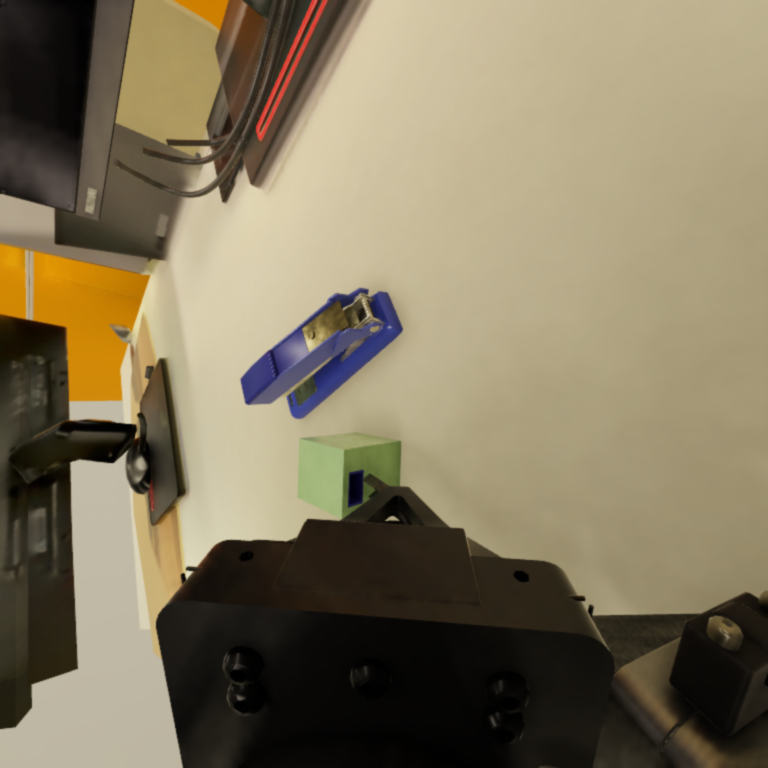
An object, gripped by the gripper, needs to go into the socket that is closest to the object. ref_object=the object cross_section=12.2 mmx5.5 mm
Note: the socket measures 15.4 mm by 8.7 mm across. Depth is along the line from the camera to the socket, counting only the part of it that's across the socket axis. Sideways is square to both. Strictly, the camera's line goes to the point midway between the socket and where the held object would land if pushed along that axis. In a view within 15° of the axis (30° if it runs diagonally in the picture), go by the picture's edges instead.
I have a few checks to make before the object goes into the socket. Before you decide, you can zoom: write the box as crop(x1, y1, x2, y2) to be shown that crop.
crop(300, 450, 400, 550)
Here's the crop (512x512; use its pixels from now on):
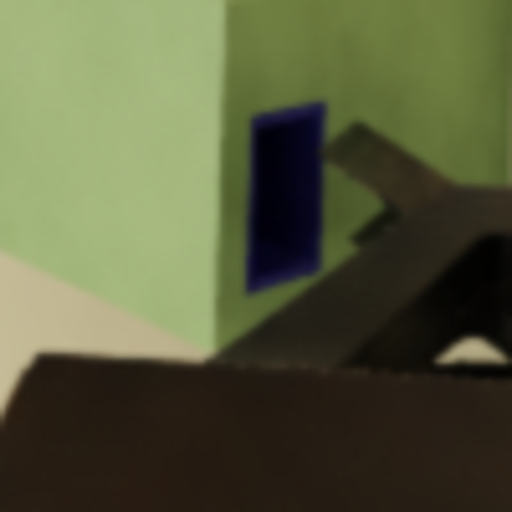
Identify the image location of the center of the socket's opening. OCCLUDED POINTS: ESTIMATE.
x=286, y=195
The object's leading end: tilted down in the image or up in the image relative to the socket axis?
up
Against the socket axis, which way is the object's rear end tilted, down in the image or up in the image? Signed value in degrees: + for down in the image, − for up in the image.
+11
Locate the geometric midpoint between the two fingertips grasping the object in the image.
x=499, y=300
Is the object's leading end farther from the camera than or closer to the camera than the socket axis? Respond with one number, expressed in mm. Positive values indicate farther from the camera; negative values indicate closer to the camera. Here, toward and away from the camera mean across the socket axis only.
+1
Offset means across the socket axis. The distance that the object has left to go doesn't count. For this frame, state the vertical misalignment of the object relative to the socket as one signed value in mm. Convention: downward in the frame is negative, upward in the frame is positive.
+4 mm
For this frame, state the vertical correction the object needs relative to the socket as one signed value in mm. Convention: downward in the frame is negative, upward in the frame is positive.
-4 mm
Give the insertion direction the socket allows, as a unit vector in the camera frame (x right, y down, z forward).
[-0.72, -0.03, 0.70]
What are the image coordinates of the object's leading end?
x=353, y=181
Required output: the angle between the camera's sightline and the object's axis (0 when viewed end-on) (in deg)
47
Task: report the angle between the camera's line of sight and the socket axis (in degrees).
44
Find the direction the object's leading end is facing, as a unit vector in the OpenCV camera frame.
[-0.64, -0.19, 0.75]
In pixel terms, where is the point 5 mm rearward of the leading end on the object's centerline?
x=384, y=202
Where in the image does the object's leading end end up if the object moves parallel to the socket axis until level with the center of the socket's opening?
x=303, y=163
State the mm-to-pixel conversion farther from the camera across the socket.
7.0
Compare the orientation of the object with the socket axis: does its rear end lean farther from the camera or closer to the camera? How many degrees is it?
1° closer
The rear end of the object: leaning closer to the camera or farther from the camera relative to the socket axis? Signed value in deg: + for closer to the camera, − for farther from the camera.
+1
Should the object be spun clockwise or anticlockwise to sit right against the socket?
clockwise
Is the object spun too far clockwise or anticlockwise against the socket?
anticlockwise
